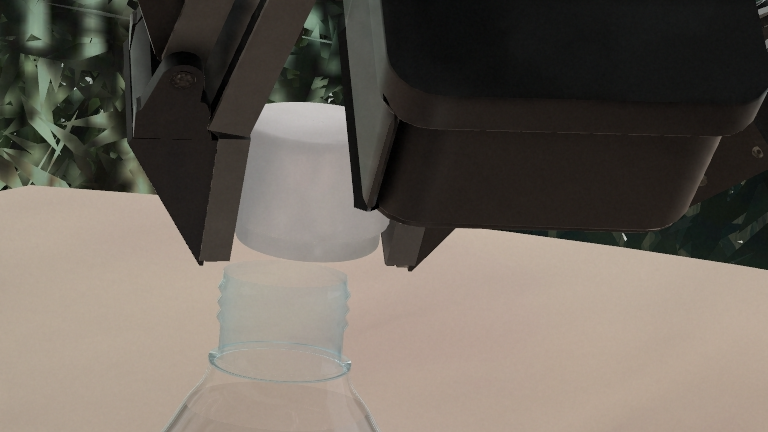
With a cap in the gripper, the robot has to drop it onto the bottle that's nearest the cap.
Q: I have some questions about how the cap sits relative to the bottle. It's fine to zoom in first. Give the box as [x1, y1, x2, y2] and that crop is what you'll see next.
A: [150, 60, 460, 370]
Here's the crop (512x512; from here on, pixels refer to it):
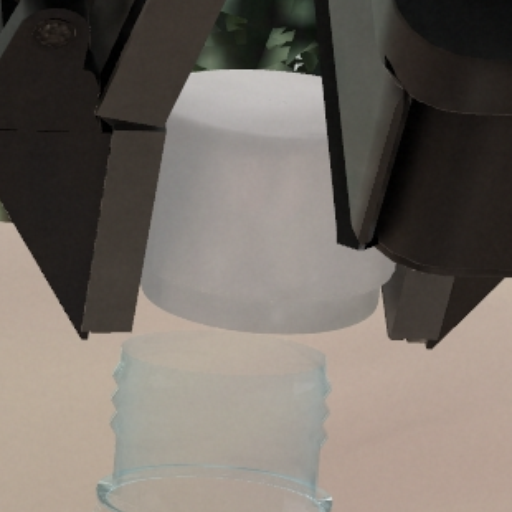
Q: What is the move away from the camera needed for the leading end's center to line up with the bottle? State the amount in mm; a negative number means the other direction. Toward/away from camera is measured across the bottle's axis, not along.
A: 0
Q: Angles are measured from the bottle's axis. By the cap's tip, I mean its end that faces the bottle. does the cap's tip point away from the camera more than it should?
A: yes
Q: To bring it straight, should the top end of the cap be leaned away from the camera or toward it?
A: Lean it 7.5 degrees away from the camera.
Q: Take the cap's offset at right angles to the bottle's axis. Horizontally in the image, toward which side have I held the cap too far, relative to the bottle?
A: The right.
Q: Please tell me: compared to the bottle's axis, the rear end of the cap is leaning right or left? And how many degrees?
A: Right, 1.1°
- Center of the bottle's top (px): (222, 369)
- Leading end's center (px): (259, 295)
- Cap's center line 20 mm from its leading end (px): (272, 138)
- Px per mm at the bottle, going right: 8.2
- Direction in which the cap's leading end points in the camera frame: [-0.09, 0.95, 0.31]
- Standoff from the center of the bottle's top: 9 mm
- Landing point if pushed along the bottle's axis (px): (254, 370)
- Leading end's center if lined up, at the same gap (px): (227, 293)
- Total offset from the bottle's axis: 4 mm
